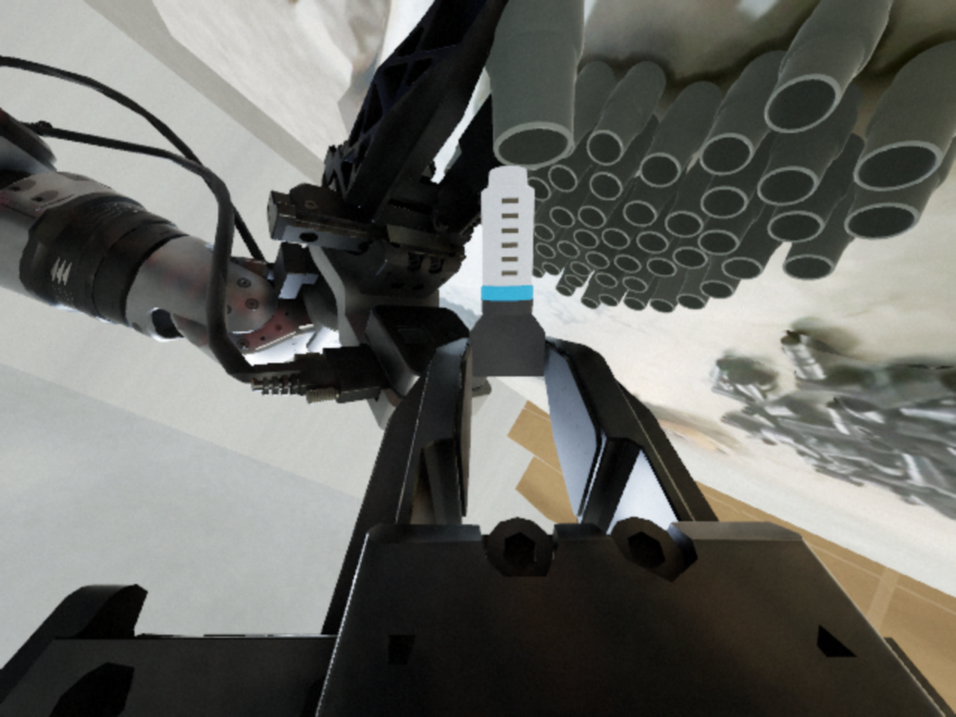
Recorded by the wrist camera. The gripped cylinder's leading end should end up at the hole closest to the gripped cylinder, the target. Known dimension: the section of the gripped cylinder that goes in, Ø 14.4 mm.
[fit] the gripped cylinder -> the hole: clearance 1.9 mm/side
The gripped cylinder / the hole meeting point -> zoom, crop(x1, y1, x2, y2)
crop(330, 40, 680, 390)
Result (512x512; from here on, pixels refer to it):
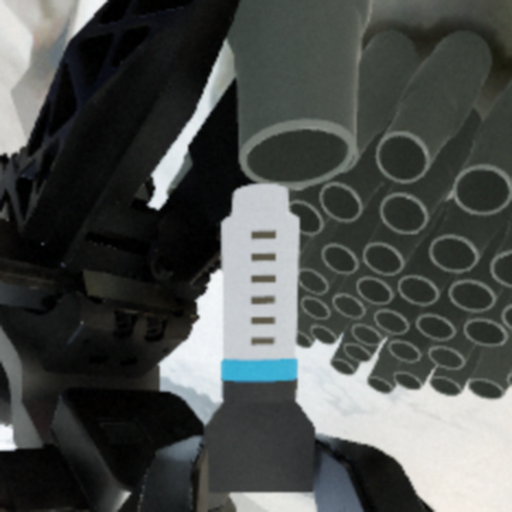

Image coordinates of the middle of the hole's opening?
(296, 161)

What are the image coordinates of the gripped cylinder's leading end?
(260, 192)

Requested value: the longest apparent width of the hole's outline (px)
103 px

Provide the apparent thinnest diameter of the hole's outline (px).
56 px

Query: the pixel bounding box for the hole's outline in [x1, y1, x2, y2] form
[246, 129, 348, 187]

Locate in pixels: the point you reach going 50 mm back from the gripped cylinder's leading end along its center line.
(258, 454)

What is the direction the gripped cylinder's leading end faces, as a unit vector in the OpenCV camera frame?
[-0.02, -0.96, -0.26]

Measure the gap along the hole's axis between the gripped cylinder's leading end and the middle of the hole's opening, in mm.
5 mm

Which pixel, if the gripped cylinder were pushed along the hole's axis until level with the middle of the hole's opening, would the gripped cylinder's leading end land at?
(260, 163)

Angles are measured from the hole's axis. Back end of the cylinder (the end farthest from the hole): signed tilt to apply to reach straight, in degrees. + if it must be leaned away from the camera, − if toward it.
-11°

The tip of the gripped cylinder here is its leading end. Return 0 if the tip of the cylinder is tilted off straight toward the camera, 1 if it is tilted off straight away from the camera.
0

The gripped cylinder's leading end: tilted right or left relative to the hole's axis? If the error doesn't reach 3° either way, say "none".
none
